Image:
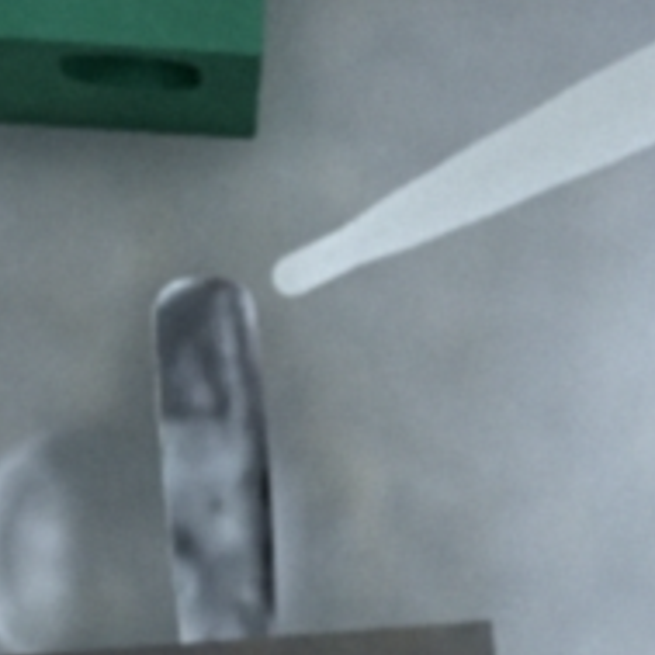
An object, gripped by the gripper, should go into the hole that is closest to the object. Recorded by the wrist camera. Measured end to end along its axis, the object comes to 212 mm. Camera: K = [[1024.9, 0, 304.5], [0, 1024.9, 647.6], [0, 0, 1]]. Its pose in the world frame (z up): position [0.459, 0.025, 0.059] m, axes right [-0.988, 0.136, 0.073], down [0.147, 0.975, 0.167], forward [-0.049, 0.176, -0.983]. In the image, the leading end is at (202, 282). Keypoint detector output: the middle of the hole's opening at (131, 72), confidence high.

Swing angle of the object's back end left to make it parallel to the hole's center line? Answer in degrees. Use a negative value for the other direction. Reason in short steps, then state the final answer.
Leading end at (202, 282)
50 mm back along its center line: (226, 604)
If it were straight, that would be at (196, 602)
The difference has a component of 27.7 px right
At about 6.3 px/mm, that's 27.7 / 6.3 = 4.4 mm
Its back end leans asin(4.4 / 50) = 5° that way, so its leading end points left
=> 5
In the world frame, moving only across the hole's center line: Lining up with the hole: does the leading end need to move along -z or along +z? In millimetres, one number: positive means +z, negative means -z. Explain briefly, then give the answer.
Move right ≈ -11.1 mm, along [-0.98, 0.17, -0.06]
Move farther from the camera ≈ 0.6 mm, along [0.06, -0.01, -1.00]
z: -11.1 × -0.06 + 0.6 × -1.0 = 0.1 mm
=> 0.1
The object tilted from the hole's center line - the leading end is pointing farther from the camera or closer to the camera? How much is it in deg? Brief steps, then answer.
If it were straight, the object would be seen about 80° from end-on
It's seen about 71° from end-on
Its back end leans 80 - 71 = 9° closer to the camera, so its leading end points farther from the camera
=> Farther, 9°
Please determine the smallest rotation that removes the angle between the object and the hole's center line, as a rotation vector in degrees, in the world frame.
[-9, 2, -6]
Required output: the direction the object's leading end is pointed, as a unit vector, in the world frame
[-0.07, -0.98, -0.16]
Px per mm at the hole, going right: 6.8
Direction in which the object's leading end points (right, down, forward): [-0.07, -1.00, -0.01]
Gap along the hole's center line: 29.5 mm
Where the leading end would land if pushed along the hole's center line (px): (206, 78)
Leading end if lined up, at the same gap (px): (129, 278)
